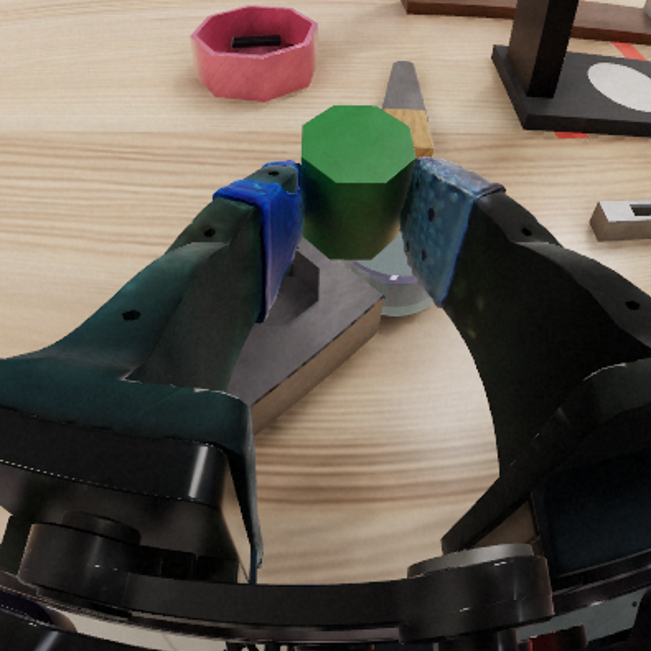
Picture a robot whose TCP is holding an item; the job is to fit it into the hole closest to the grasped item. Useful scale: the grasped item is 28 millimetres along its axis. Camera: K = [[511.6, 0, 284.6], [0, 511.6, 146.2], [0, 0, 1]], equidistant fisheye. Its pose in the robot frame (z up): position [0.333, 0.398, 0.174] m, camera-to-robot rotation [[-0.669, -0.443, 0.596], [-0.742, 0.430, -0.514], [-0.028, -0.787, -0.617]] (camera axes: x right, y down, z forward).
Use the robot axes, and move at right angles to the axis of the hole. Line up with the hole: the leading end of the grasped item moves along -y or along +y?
+y
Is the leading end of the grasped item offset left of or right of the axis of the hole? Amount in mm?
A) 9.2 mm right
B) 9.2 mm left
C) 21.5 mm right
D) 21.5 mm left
C
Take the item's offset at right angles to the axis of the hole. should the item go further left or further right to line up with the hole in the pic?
further left
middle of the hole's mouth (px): (270, 282)
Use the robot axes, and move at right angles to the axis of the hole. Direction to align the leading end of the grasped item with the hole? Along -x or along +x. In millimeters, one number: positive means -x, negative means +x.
-16.7
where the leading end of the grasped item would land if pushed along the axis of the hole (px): (342, 289)
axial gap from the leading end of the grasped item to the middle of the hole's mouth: 29.8 mm
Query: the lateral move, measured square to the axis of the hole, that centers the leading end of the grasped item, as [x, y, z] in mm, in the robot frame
[16.7, 13.7, 0.0]
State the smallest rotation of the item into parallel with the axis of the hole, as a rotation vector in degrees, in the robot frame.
[4, 5, 0]
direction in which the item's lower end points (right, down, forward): [0.02, 0.71, 0.70]
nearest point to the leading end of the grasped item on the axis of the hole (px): (264, 213)
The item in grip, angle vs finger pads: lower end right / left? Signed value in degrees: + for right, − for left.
0.3
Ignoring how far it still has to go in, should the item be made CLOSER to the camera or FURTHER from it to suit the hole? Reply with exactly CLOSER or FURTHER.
FURTHER
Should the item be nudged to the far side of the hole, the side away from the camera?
Yes
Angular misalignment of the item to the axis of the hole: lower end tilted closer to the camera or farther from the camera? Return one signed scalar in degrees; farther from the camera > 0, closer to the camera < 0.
6.4
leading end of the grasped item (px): (349, 220)
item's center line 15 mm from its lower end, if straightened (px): (352, 176)
